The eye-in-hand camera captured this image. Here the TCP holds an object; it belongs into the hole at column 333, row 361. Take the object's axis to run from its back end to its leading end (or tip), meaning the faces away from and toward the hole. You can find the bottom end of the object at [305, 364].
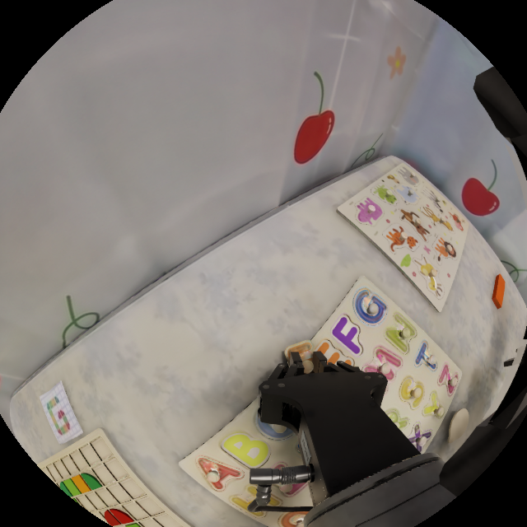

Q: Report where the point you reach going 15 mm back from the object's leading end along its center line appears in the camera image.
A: [309, 363]

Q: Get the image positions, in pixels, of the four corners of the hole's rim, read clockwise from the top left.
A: [324, 336], [357, 361], [340, 385], [306, 360]

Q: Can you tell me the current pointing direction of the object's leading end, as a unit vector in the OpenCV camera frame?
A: [-0.04, 0.54, 0.84]

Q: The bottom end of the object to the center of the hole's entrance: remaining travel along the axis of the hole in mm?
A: Hard to tell from this far: roughly 0 to 19 mm. A closer look would settle it.

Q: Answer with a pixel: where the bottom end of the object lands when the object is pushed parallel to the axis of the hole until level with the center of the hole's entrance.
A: [303, 364]

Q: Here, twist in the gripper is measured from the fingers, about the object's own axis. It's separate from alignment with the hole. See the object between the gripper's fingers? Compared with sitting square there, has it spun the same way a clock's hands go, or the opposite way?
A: It has spun the opposite way to a clock's hands, by 20.3°.

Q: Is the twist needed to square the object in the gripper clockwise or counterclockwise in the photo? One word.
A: clockwise

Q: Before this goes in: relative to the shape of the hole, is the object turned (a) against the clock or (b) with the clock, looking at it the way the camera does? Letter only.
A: b

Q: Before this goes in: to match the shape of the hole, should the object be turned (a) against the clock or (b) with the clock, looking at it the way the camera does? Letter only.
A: a

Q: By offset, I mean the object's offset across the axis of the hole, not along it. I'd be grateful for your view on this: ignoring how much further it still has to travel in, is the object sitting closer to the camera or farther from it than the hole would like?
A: closer

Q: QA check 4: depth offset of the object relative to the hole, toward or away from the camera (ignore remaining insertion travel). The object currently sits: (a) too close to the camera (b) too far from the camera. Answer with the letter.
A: a
